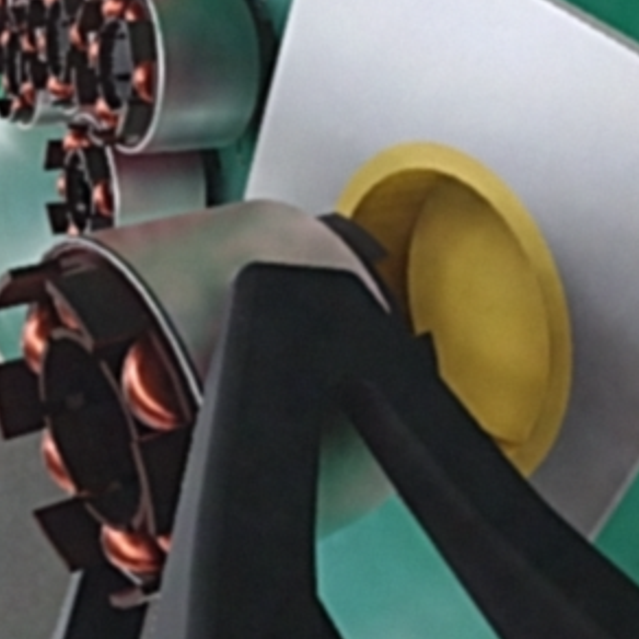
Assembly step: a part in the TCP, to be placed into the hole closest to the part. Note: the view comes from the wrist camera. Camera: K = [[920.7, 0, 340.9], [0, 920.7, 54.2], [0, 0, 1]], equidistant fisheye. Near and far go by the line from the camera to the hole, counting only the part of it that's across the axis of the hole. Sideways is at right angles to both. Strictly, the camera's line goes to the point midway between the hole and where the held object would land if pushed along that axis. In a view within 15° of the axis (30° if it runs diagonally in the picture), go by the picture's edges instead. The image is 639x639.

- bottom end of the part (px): [327, 350]
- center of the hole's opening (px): [428, 324]
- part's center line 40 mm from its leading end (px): [65, 439]
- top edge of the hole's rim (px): [389, 174]
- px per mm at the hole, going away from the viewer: 4.2
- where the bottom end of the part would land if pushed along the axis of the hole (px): [442, 321]
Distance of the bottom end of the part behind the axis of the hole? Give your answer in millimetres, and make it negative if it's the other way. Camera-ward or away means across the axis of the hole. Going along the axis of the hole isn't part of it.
-3.2
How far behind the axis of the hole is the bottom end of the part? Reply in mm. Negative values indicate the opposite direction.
-3.2
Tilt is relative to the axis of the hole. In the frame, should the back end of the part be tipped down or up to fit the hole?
up
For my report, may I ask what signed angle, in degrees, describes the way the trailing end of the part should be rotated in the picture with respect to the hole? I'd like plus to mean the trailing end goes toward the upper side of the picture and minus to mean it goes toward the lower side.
+5°
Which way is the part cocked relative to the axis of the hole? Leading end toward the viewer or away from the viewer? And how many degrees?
away, 5°
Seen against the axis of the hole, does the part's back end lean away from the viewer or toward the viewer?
toward
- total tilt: 7°
